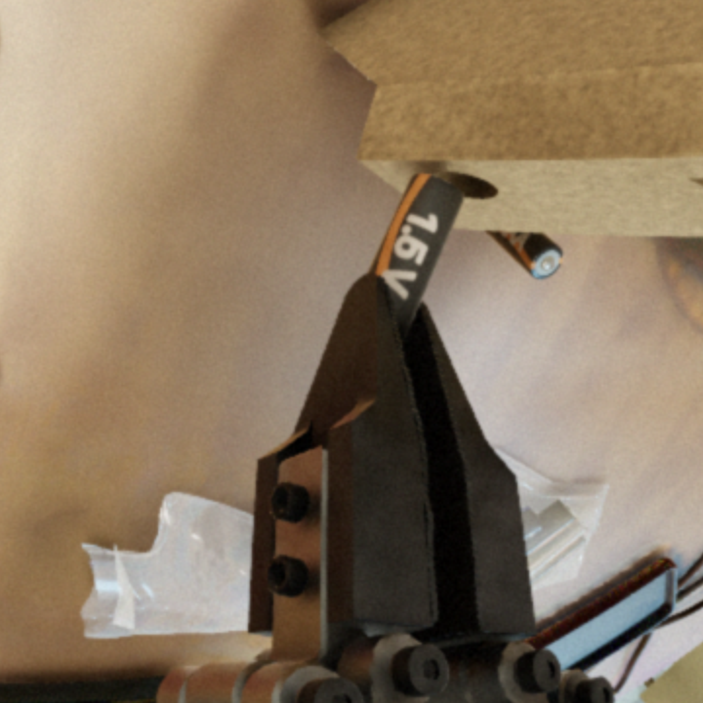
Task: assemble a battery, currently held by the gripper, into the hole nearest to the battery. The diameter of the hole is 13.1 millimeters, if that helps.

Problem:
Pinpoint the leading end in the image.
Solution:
(439, 184)

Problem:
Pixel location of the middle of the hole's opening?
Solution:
(464, 185)

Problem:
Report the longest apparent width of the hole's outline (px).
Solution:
69 px

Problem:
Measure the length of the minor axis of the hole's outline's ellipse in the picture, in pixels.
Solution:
23 px

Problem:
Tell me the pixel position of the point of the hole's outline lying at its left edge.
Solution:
(430, 177)

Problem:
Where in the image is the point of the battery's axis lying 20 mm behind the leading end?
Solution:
(394, 285)

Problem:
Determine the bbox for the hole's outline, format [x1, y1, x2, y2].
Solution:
[430, 171, 498, 198]

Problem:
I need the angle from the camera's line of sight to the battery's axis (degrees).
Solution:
72 deg

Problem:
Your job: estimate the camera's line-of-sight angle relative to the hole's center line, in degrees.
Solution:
71 deg

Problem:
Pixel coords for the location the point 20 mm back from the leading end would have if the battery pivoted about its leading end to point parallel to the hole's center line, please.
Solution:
(411, 291)

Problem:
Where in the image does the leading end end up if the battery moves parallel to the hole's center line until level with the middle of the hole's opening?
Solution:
(442, 169)

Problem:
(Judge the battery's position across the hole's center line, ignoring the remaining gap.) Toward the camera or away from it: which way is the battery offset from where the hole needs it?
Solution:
Toward

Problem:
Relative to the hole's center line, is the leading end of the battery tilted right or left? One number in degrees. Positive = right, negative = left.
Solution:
9

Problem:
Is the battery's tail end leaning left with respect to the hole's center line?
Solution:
yes
